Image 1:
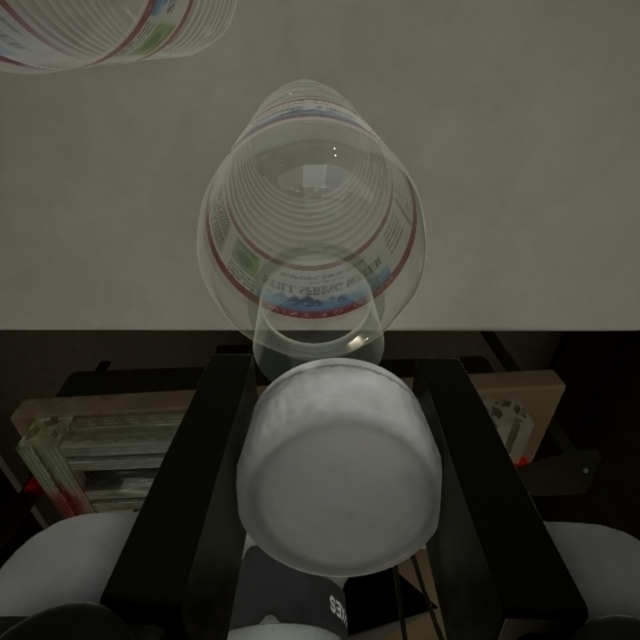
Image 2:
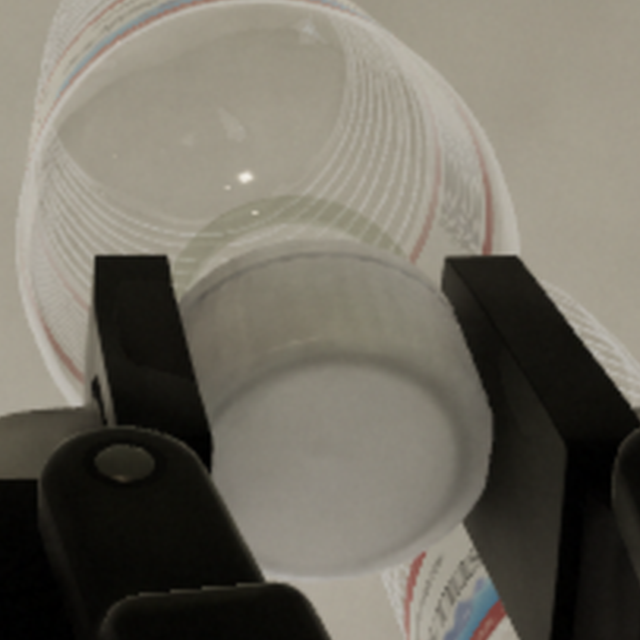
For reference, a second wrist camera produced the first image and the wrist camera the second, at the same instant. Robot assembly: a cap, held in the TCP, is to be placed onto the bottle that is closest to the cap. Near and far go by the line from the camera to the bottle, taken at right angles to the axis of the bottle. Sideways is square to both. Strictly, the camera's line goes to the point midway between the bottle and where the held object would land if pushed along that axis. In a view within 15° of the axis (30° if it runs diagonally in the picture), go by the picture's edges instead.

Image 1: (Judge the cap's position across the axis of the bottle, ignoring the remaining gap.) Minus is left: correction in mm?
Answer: -1.9 mm

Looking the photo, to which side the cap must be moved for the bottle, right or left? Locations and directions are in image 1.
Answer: Left

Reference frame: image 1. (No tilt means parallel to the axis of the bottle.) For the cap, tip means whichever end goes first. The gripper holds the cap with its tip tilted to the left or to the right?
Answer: The tip is tilted to the right.

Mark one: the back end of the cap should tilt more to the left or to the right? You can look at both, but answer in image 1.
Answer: right

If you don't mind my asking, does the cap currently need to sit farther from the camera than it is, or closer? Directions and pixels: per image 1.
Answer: closer

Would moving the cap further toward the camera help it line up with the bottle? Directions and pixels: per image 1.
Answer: Yes

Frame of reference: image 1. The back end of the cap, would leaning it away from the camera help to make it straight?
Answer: Yes
